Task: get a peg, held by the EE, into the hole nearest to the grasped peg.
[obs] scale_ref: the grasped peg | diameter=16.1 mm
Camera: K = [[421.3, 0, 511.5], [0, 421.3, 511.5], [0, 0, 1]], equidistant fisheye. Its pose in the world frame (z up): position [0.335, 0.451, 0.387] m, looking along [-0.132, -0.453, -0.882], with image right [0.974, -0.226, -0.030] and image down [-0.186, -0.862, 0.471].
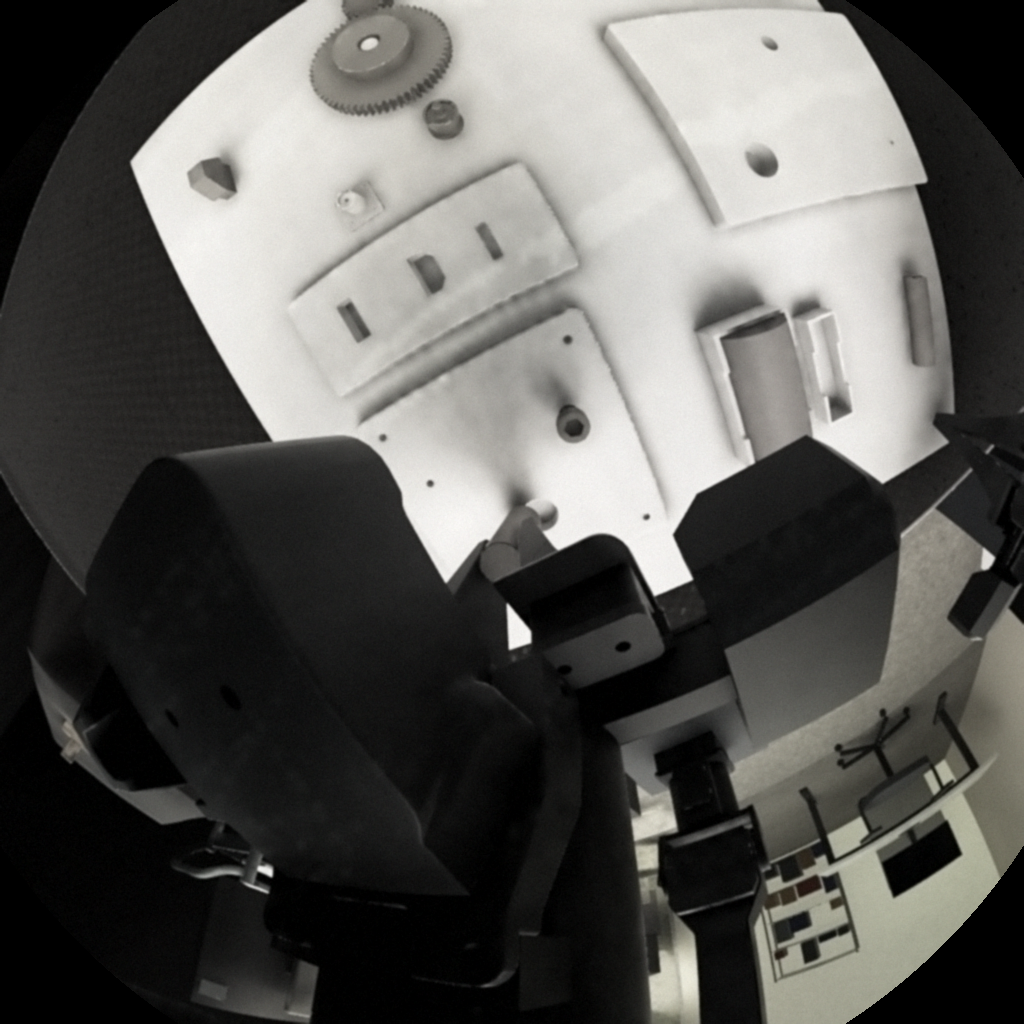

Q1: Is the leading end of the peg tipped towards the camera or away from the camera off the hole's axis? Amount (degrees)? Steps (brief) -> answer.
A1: Leading end at [523, 522]
30 mm back along its center line: [511, 545]
If it were straight, that would be at [523, 560]
The difference has a component of 14.0 px towards the camera
At about 2.15 px/mm, that's 14.0 / 2.15 = 6.5 mm
Its back end leans asin(6.5 / 30) = 13° that way, so its leading end points away from the camera
Answer: away, 13°
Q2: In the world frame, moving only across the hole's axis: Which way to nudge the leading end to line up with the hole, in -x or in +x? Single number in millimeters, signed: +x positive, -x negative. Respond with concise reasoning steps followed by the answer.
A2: Move right ≈ 7.7 mm, along [0.98, -0.18, 0.00]
Move away from the camera ≈ 0.4 mm, along [-0.18, -0.98, 0.00]
x: 7.7 × 0.98 + 0.4 × -0.18 = 7.5 mm
Answer: 7.5
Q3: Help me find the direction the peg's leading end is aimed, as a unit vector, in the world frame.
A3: [0.10, -0.24, -0.97]
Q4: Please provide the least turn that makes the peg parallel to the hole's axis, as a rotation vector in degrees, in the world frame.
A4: [14, 6, 0]
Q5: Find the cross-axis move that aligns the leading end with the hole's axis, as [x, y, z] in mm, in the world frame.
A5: [7.5, -1.8, 0.0]
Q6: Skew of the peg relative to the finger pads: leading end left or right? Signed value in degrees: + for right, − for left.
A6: 1
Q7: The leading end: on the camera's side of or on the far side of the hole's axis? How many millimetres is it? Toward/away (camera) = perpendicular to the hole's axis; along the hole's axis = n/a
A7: camera's side, 0.4 mm
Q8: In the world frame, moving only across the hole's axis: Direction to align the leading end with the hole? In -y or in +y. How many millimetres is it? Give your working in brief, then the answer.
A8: Move right ≈ 7.7 mm, along [0.98, -0.18, 0.00]
Move away from the camera ≈ 0.4 mm, along [-0.18, -0.98, 0.00]
y: 7.7 × -0.18 + 0.4 × -0.98 = -1.8 mm
Answer: -y, 1.8 mm
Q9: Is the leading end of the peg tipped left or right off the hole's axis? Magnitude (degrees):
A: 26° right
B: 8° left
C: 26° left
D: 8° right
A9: D
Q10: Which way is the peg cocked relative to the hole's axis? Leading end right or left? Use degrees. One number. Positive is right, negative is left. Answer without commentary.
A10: 8
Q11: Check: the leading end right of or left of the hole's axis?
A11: left
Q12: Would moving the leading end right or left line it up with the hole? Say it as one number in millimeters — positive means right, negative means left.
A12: 7.7
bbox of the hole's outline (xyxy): [521, 499, 558, 531]
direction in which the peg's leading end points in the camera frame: [0.18, -0.27, 0.95]
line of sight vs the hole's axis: 29°
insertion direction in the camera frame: [0.03, -0.47, 0.88]
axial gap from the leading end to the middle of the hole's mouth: 6.7 mm
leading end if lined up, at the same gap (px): [540, 522]
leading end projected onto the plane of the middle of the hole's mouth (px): [523, 515]
